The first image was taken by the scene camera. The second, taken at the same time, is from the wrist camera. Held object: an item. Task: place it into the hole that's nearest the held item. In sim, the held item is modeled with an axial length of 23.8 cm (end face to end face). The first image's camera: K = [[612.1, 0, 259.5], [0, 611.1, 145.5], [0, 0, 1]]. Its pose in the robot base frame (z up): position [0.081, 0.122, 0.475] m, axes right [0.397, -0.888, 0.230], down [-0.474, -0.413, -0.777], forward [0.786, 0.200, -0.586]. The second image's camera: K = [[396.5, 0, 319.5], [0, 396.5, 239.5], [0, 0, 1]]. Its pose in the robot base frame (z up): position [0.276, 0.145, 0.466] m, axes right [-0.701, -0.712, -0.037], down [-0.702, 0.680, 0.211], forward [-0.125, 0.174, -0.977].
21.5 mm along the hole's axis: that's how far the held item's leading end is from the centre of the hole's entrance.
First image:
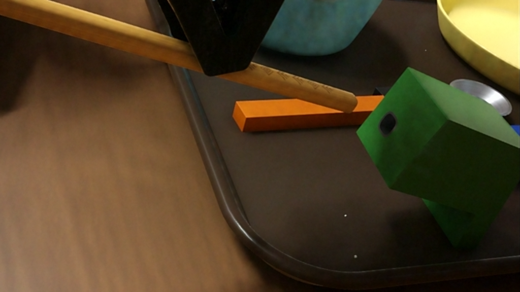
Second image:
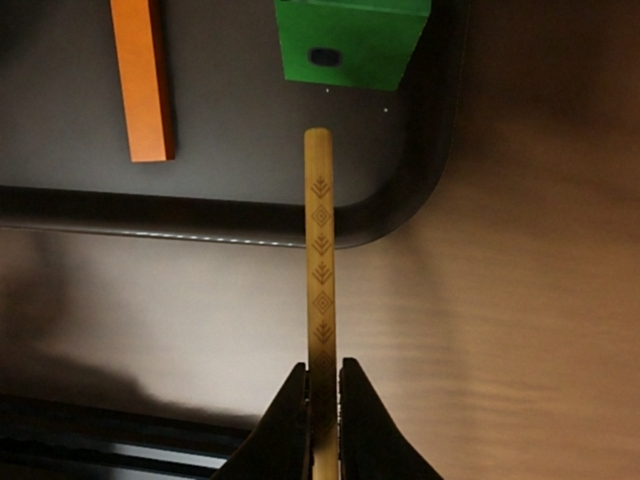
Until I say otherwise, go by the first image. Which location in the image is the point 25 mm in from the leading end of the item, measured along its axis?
(302, 89)
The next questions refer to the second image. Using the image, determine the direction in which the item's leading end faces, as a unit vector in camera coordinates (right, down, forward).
[-0.02, -1.00, 0.09]
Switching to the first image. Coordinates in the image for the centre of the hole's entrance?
(387, 124)
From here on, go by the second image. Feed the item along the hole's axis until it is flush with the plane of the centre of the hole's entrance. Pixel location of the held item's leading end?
(326, 51)
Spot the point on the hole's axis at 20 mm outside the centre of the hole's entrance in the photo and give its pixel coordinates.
(317, 129)
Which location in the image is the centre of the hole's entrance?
(325, 57)
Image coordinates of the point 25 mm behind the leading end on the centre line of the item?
(319, 228)
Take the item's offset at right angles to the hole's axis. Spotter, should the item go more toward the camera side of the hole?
No
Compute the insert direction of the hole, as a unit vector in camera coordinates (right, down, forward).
[0.10, -0.99, 0.09]
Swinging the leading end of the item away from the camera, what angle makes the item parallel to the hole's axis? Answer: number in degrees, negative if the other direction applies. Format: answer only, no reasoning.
0
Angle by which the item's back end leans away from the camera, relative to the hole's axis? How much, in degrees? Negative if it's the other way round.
0
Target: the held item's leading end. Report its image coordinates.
(318, 131)
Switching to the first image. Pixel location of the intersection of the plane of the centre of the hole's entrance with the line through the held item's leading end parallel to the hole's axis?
(392, 119)
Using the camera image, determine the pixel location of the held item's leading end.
(351, 103)
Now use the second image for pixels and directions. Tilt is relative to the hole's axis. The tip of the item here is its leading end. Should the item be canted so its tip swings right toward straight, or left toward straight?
Right
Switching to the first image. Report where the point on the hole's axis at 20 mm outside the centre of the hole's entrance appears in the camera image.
(350, 110)
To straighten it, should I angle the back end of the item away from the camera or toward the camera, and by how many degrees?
Away from the camera, 6 degrees
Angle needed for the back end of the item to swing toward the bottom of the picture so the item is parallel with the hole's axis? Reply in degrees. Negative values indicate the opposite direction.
-3
